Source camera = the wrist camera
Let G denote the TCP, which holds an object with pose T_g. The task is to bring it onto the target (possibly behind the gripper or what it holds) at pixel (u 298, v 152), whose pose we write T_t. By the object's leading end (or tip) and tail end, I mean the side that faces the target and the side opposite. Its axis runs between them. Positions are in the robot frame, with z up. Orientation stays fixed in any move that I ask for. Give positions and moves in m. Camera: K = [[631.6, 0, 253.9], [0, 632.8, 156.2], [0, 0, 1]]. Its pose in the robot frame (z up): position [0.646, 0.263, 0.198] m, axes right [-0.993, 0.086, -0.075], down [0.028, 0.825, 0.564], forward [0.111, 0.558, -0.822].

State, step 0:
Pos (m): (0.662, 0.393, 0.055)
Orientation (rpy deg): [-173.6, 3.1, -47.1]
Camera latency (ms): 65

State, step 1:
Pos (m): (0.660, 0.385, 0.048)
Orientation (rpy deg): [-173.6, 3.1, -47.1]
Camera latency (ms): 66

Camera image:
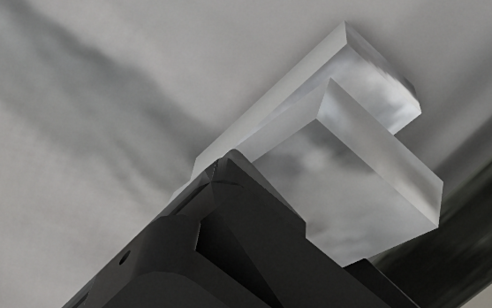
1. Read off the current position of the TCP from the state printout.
(0.660, 0.385, 0.048)
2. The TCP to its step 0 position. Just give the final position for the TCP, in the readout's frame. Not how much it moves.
(0.662, 0.393, 0.055)
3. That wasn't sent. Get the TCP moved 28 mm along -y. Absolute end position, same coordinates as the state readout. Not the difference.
(0.660, 0.357, 0.048)
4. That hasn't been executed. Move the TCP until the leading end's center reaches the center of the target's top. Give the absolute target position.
(0.660, 0.387, 0.025)
